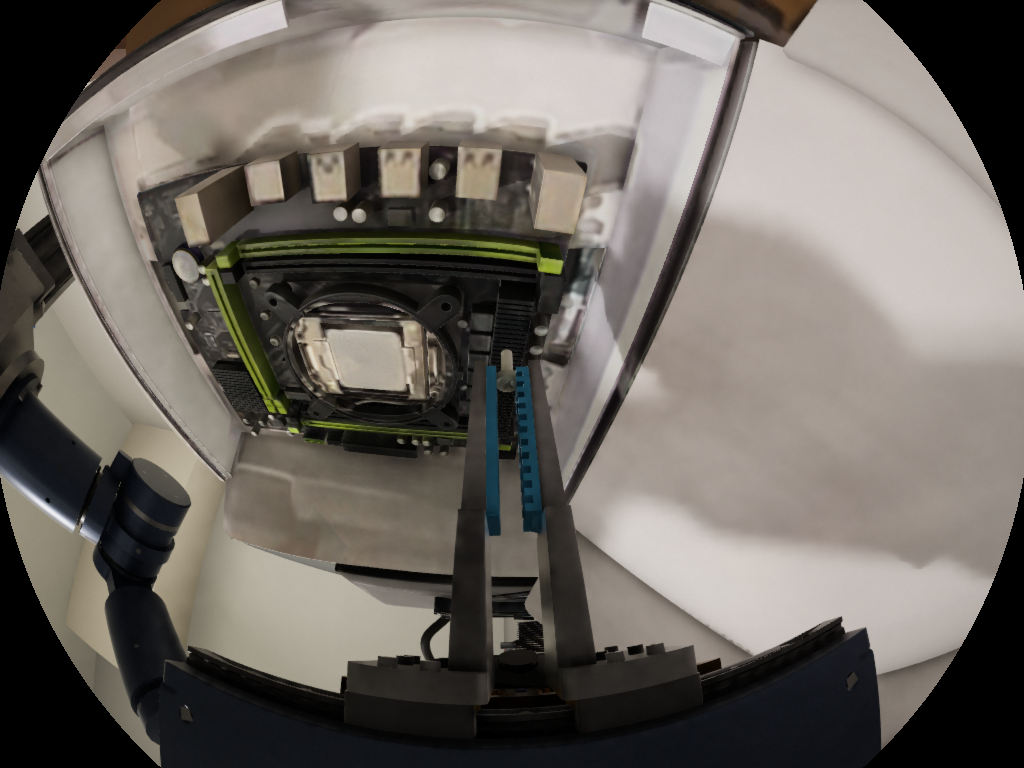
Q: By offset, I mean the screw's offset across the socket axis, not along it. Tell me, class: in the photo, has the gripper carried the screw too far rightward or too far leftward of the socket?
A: It has carried it too far rightward.
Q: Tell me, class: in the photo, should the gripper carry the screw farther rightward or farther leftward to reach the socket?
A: It should carry it farther leftward.
